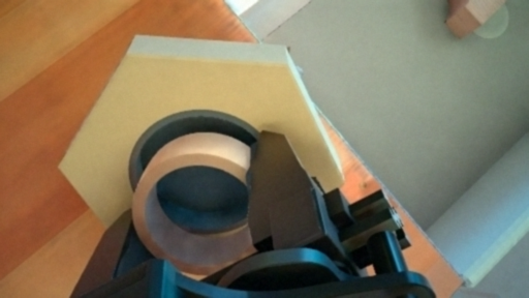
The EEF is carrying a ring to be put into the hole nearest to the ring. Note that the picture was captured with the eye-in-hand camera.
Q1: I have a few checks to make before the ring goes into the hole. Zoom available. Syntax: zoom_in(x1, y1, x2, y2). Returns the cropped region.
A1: zoom_in(70, 20, 320, 270)
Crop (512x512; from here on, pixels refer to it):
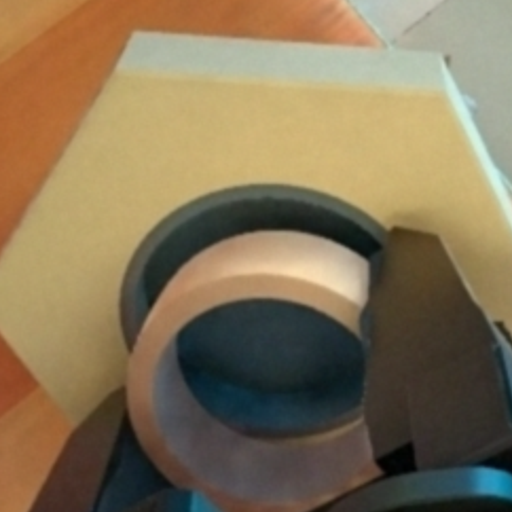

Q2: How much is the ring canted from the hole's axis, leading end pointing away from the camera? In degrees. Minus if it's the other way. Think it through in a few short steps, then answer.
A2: Leading end at x=284, y=352
10 mm back along its center line: x=275, y=386
If it were straight, that would be at x=280, y=393
The difference has a component of 6.0 px towards the camera
At about 5.65 px/mm, that's 6.0 / 5.65 = 1.1 mm
Its back end leans asin(1.1 / 10) = 6° that way, so its leading end points away from the camera
Answer: 6

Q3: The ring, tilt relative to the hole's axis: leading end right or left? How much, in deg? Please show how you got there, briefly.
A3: Leading end at x=284, y=352
10 mm back along its center line: x=275, y=386
If it were straight, that would be at x=280, y=393
The difference has a component of 6.2 px left
At about 7.08 px/mm, that's 6.2 / 7.08 = 0.9 mm
Its back end leans asin(0.9 / 10) = 5° that way, so its leading end points right
Answer: right, 5°

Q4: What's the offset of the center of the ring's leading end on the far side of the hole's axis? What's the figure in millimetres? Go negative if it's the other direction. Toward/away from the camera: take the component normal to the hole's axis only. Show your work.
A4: Leading end at x=284, y=352, hole at x=273, y=319
Gap along the axis ≈ 5.2 mm
Pushed straight in, it lands at x=286, y=333
Its miss has a component of 12.2 px away from the camera
Scale that way ≈ 5.43 px/mm
Offset = 12.2 / 5.43 = 2.2 mm
Answer: 2.2

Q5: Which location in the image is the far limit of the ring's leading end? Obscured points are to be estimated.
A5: x=271, y=464

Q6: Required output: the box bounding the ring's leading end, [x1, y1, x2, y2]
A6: [151, 228, 418, 465]

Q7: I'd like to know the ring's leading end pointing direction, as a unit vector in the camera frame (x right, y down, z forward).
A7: [0.04, -0.41, 0.91]

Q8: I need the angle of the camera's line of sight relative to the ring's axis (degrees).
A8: 30°

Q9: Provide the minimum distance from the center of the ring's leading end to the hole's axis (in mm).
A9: 3.1 mm
